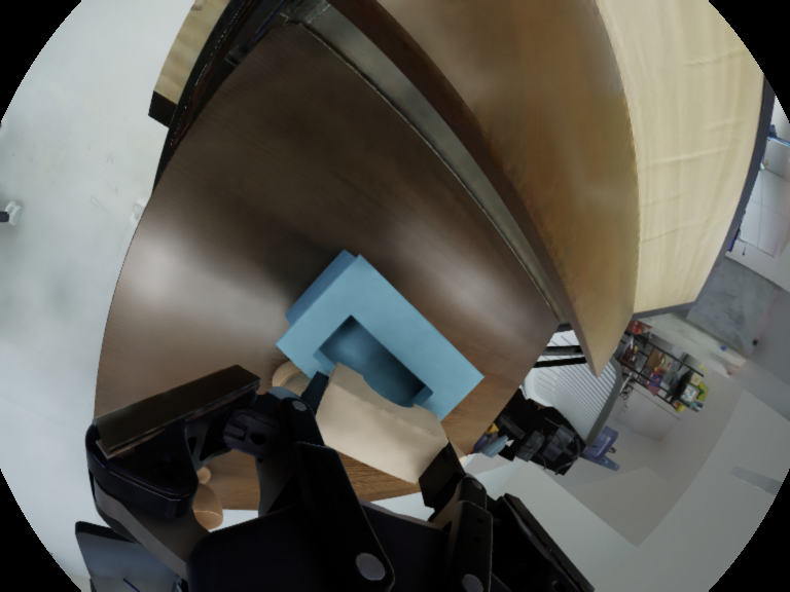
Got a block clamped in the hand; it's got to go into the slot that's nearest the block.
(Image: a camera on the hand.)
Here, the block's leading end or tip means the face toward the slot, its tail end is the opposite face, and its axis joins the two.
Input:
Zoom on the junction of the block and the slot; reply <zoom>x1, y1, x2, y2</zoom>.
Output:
<zoom>170, 210, 480, 520</zoom>
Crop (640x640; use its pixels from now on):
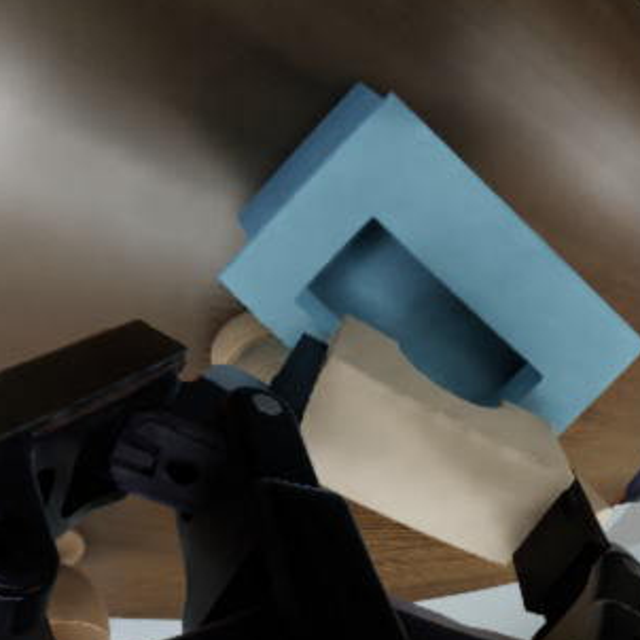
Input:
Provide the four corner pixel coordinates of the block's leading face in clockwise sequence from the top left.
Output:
[345, 311], [550, 421], [491, 501], [292, 401]
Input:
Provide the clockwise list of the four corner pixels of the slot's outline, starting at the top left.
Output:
[372, 215], [545, 377], [465, 453], [292, 299]
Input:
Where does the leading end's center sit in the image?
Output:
[422, 415]
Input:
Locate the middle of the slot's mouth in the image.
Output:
[420, 341]
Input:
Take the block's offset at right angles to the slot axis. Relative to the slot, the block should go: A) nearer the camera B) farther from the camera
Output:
A
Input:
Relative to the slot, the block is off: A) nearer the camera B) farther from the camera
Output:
B
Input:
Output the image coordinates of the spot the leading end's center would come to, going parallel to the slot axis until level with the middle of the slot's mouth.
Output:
[422, 410]
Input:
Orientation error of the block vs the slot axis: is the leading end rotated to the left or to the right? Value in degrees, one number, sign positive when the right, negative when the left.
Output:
0.0
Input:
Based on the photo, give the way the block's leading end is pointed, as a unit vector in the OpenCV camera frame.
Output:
[-0.07, -0.07, 0.99]
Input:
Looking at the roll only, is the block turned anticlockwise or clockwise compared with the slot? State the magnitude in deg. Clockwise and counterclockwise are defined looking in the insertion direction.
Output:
Anticlockwise, 13.1°
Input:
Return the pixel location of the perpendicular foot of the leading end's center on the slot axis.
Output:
[420, 345]
